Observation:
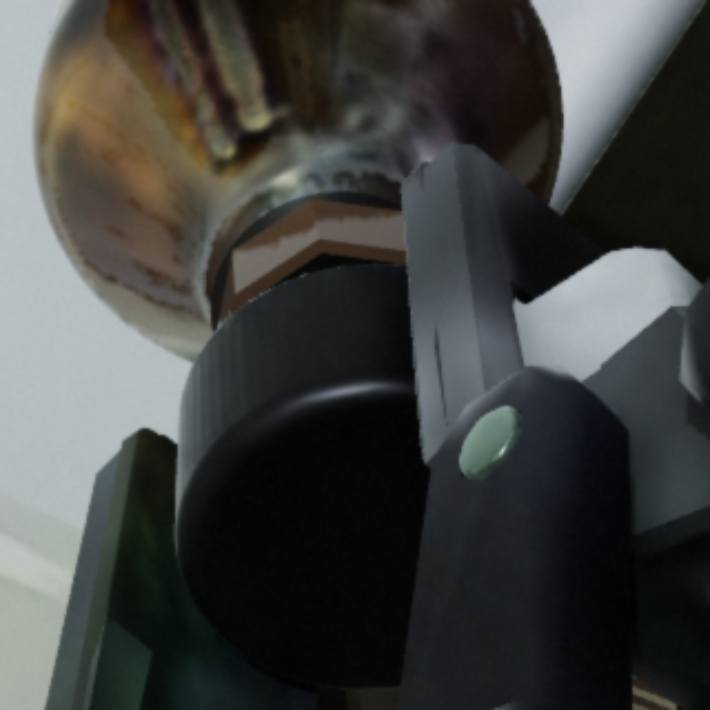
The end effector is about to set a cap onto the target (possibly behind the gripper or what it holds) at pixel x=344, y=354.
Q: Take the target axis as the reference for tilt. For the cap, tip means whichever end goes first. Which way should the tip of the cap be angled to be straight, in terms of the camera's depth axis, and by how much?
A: Away from the camera, 7°

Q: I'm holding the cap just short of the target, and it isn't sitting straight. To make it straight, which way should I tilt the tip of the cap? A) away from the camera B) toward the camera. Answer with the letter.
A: A

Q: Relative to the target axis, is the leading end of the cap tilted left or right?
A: right

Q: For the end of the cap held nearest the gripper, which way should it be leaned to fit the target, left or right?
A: right

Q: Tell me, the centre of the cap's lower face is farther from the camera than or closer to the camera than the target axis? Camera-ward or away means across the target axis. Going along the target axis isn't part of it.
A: closer

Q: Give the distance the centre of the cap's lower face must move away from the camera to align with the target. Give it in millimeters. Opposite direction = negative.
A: 7.6

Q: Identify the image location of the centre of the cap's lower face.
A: (366, 418)

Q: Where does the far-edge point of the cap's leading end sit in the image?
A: (396, 559)

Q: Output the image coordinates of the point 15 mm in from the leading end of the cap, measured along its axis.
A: (377, 546)

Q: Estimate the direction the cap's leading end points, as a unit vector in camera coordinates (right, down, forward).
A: [-0.07, -0.42, 0.90]

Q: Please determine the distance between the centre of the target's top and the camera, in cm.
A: 16.8 cm

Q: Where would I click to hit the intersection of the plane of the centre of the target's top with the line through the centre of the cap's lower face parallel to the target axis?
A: (339, 284)

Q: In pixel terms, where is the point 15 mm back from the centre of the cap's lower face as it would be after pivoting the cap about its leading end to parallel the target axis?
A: (388, 523)
